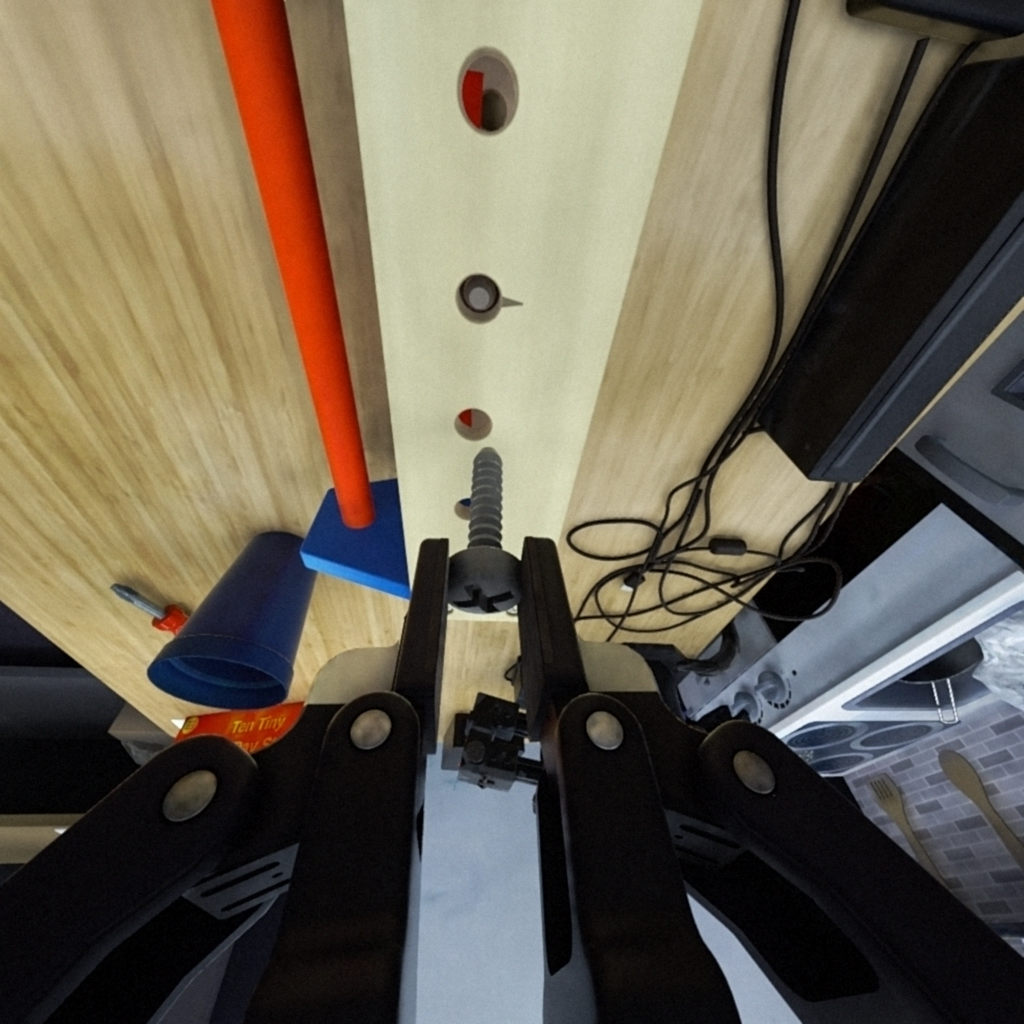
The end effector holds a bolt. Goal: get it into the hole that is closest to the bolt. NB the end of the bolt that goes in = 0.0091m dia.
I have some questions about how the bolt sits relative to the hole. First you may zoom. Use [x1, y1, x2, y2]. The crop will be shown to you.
[350, 390, 550, 590]
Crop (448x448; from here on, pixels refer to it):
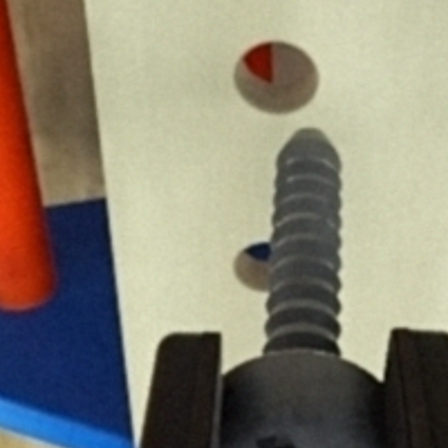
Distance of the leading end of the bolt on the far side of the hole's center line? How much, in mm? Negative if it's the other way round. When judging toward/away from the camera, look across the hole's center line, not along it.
-1.7
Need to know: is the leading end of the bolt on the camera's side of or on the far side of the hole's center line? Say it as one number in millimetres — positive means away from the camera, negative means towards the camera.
-1.7
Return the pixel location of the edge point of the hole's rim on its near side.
x=277, y=43
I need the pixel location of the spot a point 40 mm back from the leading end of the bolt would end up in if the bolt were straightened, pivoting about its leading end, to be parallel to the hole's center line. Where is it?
x=305, y=359
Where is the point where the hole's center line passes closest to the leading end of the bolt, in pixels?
x=271, y=150
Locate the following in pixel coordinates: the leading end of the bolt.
x=309, y=141
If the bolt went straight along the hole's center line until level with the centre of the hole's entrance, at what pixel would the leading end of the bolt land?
x=310, y=71
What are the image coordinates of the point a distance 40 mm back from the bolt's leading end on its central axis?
x=300, y=387
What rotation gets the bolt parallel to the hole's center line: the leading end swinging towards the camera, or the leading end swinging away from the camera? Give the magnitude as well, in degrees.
Away, 7 degrees
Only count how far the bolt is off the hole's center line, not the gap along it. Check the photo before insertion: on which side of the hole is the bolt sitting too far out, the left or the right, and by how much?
The right, 5.2 mm
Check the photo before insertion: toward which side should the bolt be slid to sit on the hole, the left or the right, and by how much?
The left, 5.2 mm
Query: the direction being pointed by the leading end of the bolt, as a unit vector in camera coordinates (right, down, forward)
[-0.01, -0.77, 0.63]
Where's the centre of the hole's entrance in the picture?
x=276, y=79
